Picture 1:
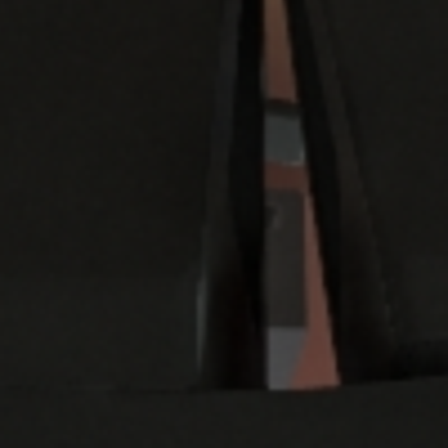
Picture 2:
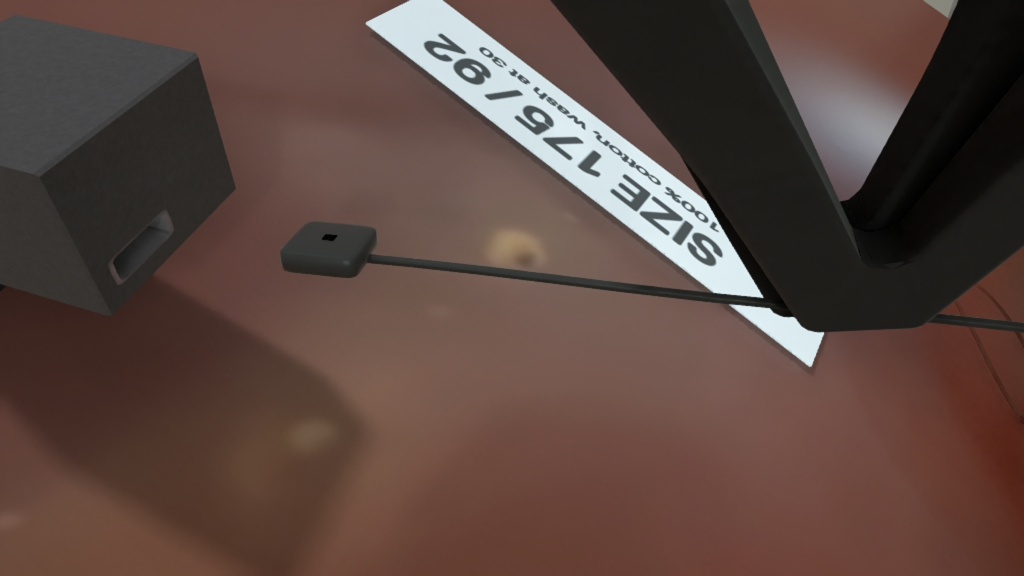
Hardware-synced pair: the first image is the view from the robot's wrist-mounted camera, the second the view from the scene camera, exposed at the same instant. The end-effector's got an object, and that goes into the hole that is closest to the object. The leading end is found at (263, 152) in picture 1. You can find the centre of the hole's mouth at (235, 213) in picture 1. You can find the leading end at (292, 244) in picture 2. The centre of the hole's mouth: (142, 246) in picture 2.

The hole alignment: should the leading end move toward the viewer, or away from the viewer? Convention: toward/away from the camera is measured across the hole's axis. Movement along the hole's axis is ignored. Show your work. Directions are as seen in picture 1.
Picture 1: leading end at (263, 152), hole at (235, 213)
Picture 2: leading end at (292, 244), hole at (142, 246)
Let g be the gap along the axis, d the offset away from picture 1's camera, and s the offset to the right in picture 1
s ≈ 1.8 mm
In picture 1 it looks 8.9 mm out along the axis: 0.59 g + 0.81 d - 0.01 s = 8.9
In picture 2 it looks -5.8 mm across the axis (down is positive): 0.73 d + 0.68 s = -5.8
Solving: g = 28.3 mm, d = -9.6 mm
=> away
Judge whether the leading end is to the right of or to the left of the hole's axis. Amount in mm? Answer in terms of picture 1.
right, 1.8 mm
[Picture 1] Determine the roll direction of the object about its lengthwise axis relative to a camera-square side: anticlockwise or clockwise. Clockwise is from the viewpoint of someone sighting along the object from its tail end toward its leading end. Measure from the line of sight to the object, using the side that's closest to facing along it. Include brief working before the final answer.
Across its leading end, its midline runs from (221, 143) to (304, 161)
Square to the camera, that would run from (220, 151) to (306, 152)
So it's rolled about 16° clockwise
=> clockwise
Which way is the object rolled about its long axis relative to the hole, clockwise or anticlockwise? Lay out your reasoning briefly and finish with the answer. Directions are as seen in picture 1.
Across its leading end, its midline runs from (221, 143) to (304, 161)
Matched to the hole, that would run from (220, 151) to (306, 152)
So it's rolled about 15° clockwise
=> clockwise
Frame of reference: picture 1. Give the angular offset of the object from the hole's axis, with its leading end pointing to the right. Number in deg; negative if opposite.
7
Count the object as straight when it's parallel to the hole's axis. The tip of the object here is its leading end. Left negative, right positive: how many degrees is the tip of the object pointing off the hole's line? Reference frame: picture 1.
7°
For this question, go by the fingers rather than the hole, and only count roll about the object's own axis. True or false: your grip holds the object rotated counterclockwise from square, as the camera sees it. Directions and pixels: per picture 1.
False
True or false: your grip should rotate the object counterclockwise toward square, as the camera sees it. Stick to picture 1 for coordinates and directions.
True
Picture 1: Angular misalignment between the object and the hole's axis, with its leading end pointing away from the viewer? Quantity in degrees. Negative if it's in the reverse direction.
4
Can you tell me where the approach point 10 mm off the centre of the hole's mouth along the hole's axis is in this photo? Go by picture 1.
(243, 176)
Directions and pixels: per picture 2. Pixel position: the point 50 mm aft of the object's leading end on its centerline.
(653, 285)
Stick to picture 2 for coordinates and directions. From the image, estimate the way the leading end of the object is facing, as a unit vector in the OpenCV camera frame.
[-0.99, -0.12, 0.13]
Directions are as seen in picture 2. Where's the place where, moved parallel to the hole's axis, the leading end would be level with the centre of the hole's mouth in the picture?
(119, 199)
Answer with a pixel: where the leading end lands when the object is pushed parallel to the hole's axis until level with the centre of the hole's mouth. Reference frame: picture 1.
(236, 264)
